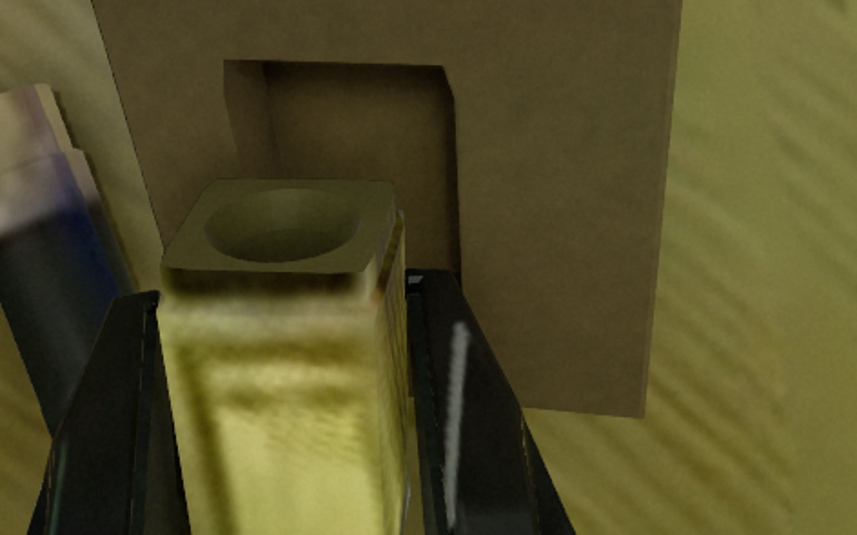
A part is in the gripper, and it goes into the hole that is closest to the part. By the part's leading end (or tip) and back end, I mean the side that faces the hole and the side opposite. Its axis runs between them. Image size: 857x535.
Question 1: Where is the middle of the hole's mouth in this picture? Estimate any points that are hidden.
[353, 217]

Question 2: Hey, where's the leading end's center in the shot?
[316, 334]

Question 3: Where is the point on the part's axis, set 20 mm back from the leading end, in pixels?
[282, 445]

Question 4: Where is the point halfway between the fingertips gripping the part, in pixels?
[289, 285]

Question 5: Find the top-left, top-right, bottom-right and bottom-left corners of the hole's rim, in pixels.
[215, 58], [452, 65], [469, 350], [276, 334]

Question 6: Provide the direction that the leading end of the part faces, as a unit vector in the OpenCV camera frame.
[0.17, -0.47, 0.86]

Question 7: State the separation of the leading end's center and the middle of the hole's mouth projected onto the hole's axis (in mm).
8.7 mm

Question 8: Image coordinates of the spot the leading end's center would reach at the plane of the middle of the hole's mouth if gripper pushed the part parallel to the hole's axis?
[332, 280]

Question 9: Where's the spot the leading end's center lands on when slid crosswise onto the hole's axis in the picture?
[337, 272]

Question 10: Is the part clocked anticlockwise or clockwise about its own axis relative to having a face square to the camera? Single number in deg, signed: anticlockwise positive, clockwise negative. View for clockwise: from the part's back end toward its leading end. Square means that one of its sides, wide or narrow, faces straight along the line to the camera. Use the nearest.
18

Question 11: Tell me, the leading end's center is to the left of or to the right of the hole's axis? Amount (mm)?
left, 0.2 mm

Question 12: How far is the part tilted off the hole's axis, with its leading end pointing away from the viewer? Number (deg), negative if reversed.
16

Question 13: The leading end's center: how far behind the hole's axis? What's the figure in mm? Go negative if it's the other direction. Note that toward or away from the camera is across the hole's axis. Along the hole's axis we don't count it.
11.1

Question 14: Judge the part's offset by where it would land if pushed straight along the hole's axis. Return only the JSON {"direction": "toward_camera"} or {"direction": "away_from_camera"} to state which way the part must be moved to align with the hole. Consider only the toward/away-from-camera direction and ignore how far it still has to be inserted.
{"direction": "toward_camera"}
